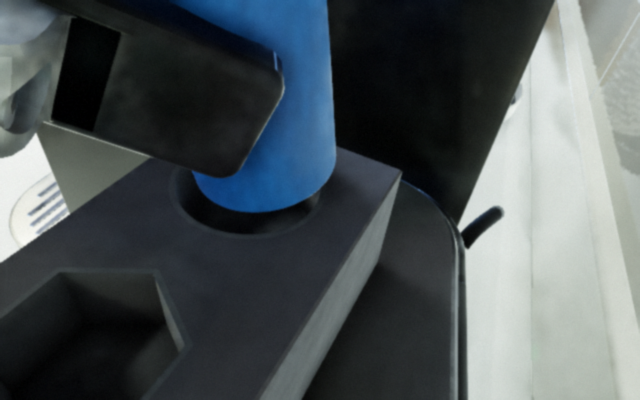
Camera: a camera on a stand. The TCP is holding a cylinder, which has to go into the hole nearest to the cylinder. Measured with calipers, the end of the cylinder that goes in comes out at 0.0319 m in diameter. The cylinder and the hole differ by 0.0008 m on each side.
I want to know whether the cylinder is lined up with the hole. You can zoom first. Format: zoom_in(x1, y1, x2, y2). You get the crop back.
zoom_in(120, 0, 500, 380)
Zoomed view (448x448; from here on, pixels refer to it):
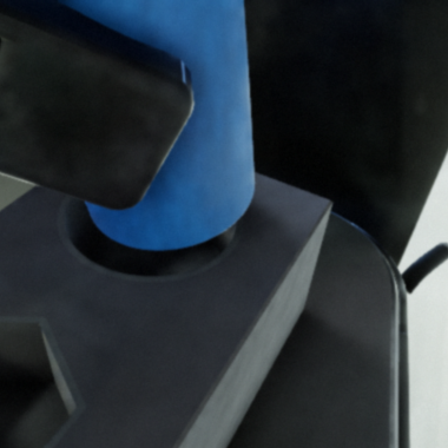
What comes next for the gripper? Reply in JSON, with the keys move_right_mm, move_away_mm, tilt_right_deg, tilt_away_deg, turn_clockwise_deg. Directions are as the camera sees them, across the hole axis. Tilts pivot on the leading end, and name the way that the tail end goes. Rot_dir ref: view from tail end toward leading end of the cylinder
{"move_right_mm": -3.8, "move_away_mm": 0.7, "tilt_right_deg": 11, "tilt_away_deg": 3, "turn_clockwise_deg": 0}
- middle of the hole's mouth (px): (152,214)
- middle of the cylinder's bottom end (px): (172,190)
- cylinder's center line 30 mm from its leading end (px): (135,37)
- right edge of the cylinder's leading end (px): (255,179)
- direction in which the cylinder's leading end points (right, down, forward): [0.09, 0.69, 0.72]
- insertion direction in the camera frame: [-0.09, 0.73, 0.67]
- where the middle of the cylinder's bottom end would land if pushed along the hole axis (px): (172,216)
